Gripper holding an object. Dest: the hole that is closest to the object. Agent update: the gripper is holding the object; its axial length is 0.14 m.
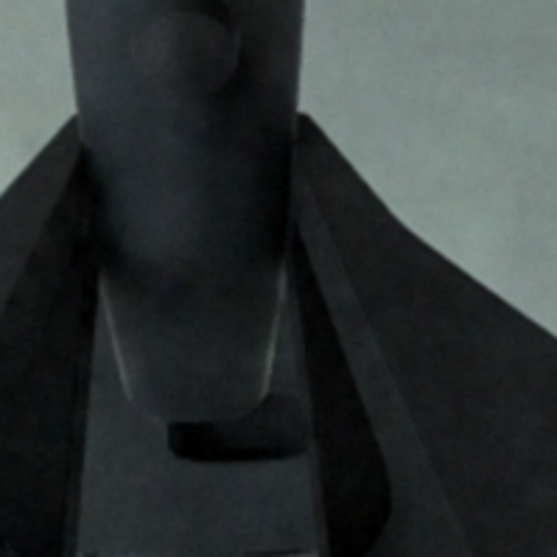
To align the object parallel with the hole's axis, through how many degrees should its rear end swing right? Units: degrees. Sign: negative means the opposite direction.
0
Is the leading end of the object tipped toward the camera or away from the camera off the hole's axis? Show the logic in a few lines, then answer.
If it were straight, the object would be seen about 44° from end-on
It's seen about 30° from end-on
Its rear end leans 44 - 30 = 14° toward the camera, so its leading end points away from the camera
So: Away
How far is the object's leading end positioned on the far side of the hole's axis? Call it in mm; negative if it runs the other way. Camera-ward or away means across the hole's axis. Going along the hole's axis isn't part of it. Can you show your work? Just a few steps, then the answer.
Leading end at (196, 399), hole at (240, 427)
Gap along the axis ≈ 16.0 mm
Pushed straight in, it lands at (198, 451)
Its miss has a component of 24.6 px toward the camera
Scale that way ≈ 3.5 px/mm
Offset = 24.6 / 3.5 = 7.0 mm
So: -7.0
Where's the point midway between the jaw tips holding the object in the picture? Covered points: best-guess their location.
(190, 146)
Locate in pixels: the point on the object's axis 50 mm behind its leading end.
(191, 227)
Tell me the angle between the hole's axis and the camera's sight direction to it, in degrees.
42°
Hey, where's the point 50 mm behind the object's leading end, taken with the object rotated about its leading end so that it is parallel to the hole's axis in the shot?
(192, 179)
